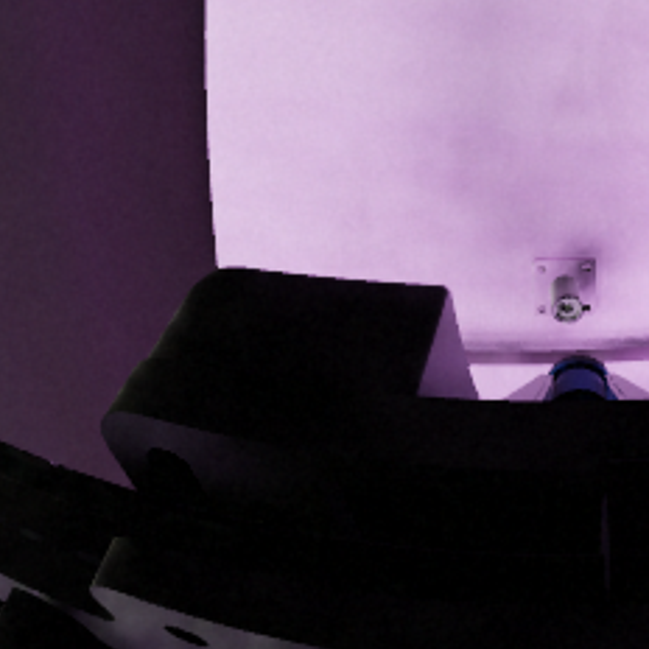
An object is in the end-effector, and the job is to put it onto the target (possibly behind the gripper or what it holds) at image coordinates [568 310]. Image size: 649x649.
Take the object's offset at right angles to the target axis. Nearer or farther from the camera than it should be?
farther
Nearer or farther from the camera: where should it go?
nearer
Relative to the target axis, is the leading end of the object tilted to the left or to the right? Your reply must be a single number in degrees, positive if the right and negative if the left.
4
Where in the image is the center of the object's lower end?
(578, 379)
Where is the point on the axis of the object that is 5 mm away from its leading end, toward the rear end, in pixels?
(578, 391)
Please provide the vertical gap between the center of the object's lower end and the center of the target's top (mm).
26 mm
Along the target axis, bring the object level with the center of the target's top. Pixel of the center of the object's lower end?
(571, 332)
